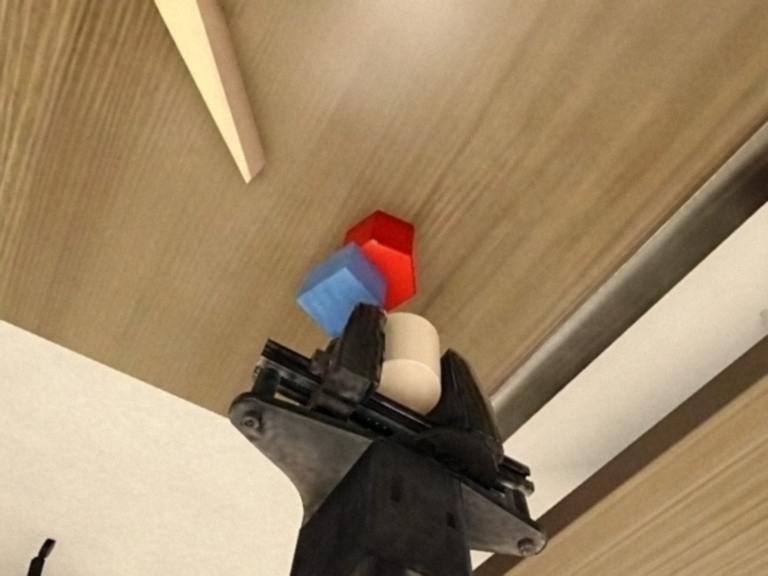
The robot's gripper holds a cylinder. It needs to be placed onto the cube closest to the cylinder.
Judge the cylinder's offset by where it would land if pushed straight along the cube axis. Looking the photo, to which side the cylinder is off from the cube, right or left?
Right
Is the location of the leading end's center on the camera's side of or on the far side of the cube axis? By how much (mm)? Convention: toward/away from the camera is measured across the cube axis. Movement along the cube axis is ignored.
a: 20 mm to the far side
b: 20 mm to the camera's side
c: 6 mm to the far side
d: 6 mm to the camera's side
d
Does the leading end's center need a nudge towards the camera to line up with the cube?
No
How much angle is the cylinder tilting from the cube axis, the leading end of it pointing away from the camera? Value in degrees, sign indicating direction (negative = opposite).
-1
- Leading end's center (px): [402, 342]
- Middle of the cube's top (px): [339, 305]
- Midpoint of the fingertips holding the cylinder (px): [401, 350]
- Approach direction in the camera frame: [0.07, -0.49, 0.87]
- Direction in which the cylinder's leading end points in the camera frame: [0.07, -0.51, 0.86]
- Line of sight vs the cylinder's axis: 37°
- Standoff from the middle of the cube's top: 29 mm
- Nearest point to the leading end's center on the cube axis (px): [329, 342]
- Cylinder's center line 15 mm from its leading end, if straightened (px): [400, 365]
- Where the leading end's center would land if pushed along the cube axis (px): [404, 305]
